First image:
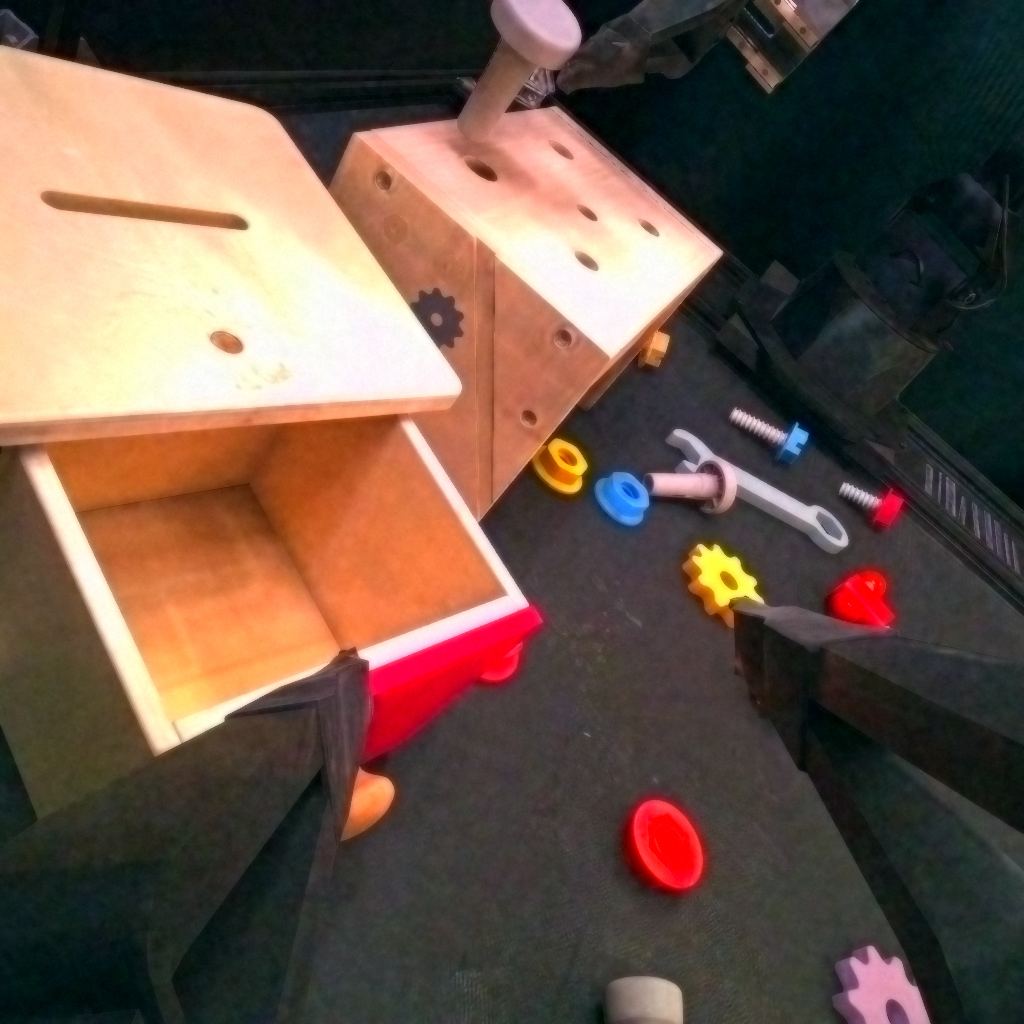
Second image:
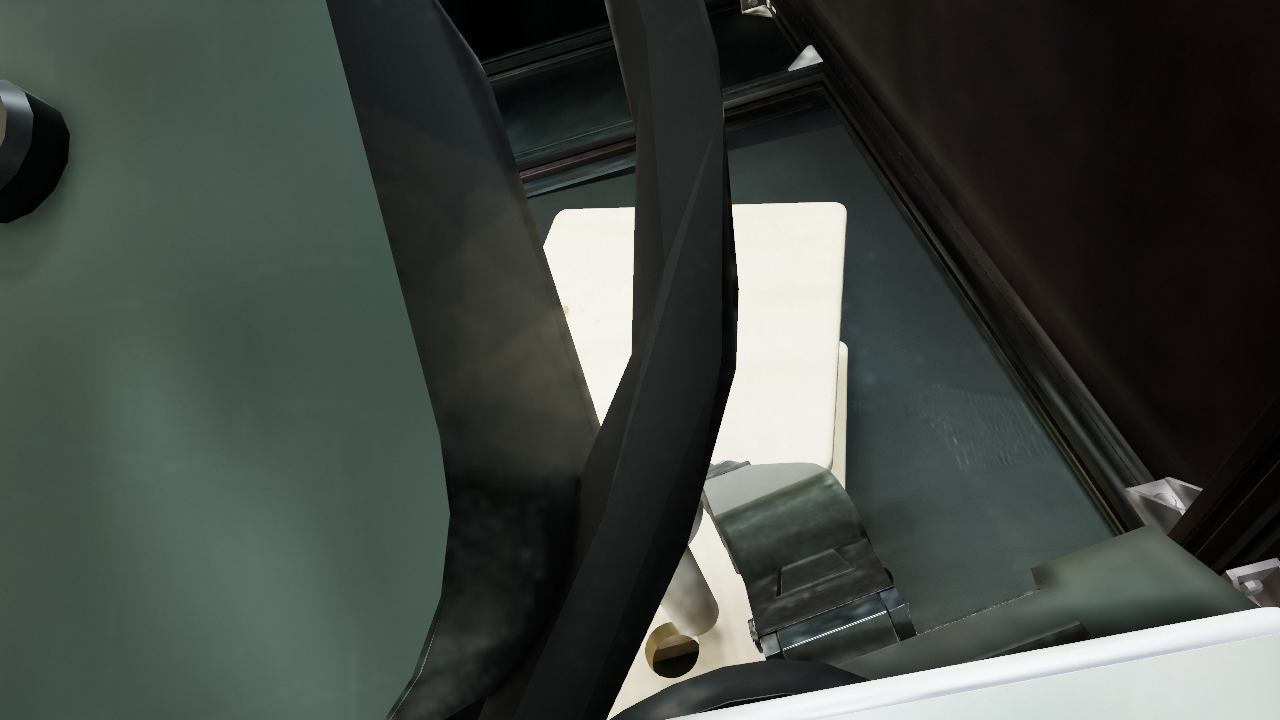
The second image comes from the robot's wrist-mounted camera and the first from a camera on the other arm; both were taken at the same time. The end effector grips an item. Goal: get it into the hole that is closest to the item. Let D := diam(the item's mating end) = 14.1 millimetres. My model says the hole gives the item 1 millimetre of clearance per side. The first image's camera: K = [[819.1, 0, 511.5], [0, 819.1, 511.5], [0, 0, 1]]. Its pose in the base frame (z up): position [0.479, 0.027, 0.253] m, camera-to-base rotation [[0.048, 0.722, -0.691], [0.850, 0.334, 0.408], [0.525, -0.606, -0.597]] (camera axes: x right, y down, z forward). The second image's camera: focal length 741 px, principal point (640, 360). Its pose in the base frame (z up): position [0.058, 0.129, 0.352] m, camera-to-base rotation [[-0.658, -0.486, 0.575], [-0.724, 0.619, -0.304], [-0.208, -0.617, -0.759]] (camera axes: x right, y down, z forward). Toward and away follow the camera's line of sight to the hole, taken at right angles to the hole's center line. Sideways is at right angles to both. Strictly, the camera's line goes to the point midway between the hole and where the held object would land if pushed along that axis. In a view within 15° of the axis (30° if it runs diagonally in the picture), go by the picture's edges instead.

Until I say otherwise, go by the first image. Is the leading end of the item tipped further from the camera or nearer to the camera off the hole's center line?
Further
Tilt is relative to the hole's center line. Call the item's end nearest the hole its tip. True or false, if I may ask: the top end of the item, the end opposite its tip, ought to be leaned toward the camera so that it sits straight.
False
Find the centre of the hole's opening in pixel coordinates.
(480, 168)
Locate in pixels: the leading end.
(471, 129)
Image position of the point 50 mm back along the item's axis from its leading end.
(536, 24)
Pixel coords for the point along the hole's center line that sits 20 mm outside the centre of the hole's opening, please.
(505, 126)
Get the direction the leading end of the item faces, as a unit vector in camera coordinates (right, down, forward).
[-0.51, 0.41, 0.76]
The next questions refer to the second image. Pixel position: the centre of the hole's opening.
(672, 649)
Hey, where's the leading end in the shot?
(696, 615)
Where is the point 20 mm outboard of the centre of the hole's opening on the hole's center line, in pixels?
(659, 626)
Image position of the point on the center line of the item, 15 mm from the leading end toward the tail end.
(679, 586)
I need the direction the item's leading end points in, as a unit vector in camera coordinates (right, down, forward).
[0.36, 0.73, 0.59]
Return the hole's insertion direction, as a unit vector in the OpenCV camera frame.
[0.21, 0.62, 0.76]
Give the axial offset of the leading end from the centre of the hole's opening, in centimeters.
1.1 cm
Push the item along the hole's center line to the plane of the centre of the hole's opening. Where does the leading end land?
(702, 628)
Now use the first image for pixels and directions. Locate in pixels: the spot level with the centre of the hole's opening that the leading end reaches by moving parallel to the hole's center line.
(458, 153)
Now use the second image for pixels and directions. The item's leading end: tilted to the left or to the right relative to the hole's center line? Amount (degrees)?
Right, 3.9°
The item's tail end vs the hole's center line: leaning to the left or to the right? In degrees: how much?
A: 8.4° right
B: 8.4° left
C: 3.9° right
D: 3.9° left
D
